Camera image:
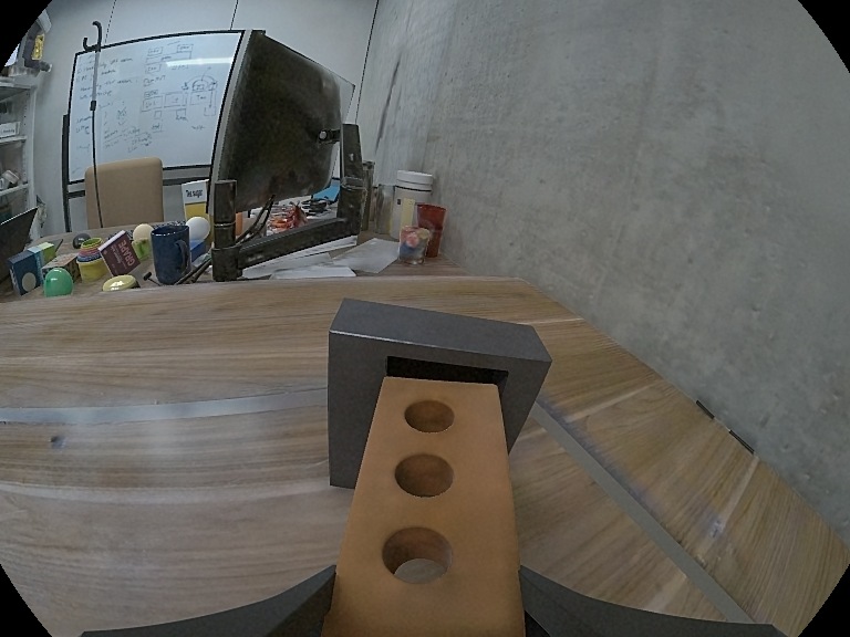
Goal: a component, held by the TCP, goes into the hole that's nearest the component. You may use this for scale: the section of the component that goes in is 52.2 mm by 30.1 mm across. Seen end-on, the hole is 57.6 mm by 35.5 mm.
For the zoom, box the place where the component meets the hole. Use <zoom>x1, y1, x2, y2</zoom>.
<zoom>160, 207, 590, 637</zoom>
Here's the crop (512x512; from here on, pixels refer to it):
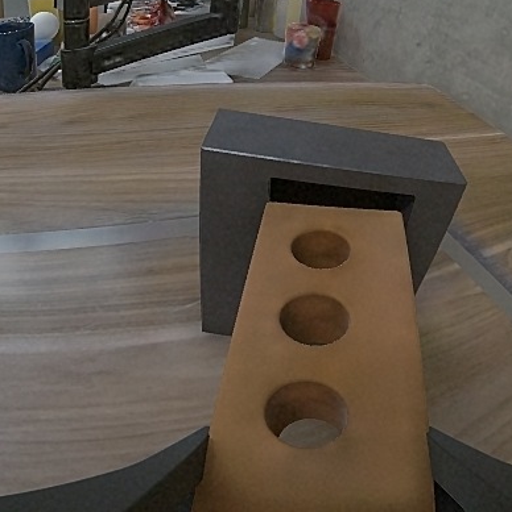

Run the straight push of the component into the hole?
Not yet. Tilt the component's back end 5° right, pivoting on its leading end. Turn it 8° clockwise, as seen from its back end. Shift the component 3 mm toward the camera. Then slide it straight in.

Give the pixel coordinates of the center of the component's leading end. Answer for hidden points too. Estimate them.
(334, 235)

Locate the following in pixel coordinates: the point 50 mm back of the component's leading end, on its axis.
(327, 346)

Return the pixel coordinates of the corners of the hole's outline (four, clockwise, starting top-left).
(269, 176), (421, 196), (394, 261), (260, 247)

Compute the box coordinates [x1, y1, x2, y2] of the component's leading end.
[267, 200, 406, 264]

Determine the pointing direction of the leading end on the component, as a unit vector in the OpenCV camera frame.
[0.08, -0.48, 0.87]

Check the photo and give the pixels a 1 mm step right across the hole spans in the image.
2.6

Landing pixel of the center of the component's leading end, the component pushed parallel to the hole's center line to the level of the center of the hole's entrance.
(333, 231)
